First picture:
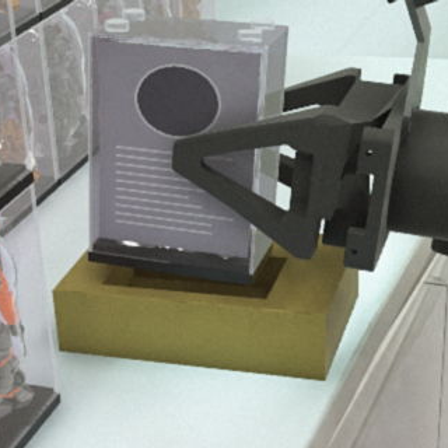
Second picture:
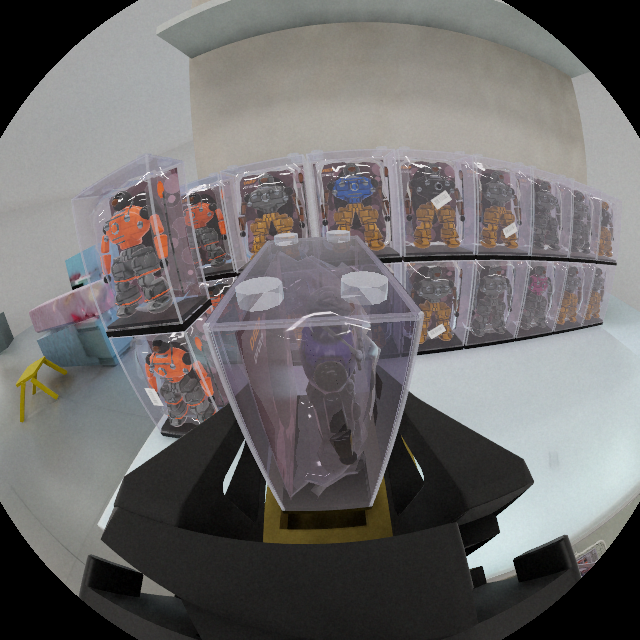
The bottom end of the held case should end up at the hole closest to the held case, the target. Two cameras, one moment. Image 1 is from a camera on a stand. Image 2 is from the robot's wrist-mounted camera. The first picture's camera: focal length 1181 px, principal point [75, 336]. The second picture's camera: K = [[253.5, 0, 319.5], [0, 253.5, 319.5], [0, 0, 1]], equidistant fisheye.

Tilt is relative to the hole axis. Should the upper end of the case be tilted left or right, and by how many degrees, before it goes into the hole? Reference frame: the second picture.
Left, 2.9 degrees
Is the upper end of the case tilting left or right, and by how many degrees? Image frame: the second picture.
Right, 2.9 degrees
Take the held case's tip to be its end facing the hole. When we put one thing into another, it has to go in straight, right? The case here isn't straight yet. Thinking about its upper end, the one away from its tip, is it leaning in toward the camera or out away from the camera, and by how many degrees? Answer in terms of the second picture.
In toward the camera, 4.5 degrees.
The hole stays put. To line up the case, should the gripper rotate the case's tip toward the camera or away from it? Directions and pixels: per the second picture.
Rotate the tip 4.5° toward the camera.
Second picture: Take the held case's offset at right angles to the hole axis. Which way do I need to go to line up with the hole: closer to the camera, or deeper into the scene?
Closer to the camera.
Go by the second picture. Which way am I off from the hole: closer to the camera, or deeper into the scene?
Deeper into the scene.
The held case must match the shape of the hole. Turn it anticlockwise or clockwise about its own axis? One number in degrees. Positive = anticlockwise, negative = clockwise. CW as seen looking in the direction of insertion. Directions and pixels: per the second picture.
-0.6
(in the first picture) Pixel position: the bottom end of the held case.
[181, 255]
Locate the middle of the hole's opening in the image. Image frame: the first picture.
[195, 271]
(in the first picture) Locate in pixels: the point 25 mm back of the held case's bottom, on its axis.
[182, 210]
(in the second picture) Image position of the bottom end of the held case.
[324, 449]
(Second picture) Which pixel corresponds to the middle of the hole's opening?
[322, 465]
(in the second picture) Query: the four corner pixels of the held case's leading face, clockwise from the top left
[290, 401], [353, 398], [371, 509], [283, 513]
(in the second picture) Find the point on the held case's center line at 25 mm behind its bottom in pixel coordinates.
[322, 426]
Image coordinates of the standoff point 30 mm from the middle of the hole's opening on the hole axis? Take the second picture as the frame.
[316, 437]
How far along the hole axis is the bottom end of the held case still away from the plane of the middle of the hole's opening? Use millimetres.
7.0 mm
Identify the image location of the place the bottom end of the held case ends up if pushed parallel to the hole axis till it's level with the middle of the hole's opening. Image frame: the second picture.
[325, 455]
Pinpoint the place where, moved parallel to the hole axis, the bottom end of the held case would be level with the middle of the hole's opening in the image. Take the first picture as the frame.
[182, 268]
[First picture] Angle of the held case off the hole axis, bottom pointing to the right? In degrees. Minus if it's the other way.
-5.0
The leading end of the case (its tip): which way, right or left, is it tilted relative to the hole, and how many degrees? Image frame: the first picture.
Left, 5.0°
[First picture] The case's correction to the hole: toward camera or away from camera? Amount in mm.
Toward camera, 4.5 mm.
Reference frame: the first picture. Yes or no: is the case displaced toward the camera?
No
